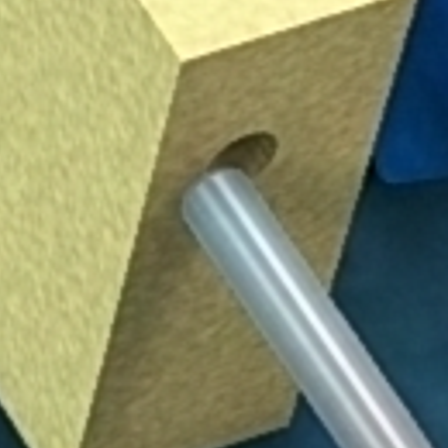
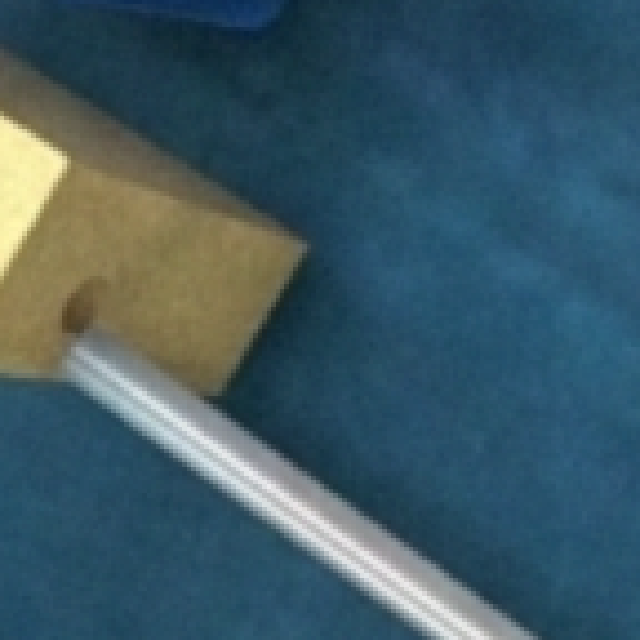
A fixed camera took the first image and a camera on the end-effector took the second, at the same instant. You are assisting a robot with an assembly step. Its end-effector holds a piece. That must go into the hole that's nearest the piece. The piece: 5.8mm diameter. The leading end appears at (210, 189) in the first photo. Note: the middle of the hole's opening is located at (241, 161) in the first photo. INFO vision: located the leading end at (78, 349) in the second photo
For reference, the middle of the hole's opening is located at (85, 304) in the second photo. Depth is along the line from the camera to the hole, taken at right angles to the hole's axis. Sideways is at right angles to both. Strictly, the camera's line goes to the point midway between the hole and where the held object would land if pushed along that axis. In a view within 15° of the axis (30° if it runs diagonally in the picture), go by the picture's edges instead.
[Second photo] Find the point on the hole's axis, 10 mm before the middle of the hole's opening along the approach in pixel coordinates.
(168, 358)
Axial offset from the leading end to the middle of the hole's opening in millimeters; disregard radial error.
2.0 mm
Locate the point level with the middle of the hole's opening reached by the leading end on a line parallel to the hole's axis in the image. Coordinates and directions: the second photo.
(62, 338)
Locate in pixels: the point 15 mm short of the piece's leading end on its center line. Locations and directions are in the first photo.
(300, 321)
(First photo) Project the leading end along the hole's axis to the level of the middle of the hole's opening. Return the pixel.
(198, 171)
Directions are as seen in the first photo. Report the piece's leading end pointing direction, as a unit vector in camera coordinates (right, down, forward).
[-0.42, -0.69, 0.60]
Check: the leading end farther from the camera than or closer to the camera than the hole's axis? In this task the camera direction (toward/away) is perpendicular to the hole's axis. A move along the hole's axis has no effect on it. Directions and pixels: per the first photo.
Closer
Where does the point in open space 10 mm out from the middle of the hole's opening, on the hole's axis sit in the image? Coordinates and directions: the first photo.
(302, 252)
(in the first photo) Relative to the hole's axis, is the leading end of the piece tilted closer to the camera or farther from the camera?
Farther
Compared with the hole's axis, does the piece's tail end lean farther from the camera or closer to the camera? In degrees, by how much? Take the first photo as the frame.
4° closer
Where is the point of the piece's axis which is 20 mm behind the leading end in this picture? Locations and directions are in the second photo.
(237, 462)
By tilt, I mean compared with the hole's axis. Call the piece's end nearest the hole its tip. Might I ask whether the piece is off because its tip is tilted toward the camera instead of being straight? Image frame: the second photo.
No
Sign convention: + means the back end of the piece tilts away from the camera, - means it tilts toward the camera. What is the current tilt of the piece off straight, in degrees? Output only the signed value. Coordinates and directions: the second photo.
-3
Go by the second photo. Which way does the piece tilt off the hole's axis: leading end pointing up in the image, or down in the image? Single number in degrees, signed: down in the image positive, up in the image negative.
-3
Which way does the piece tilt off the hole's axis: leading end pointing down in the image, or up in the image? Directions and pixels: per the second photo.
Up
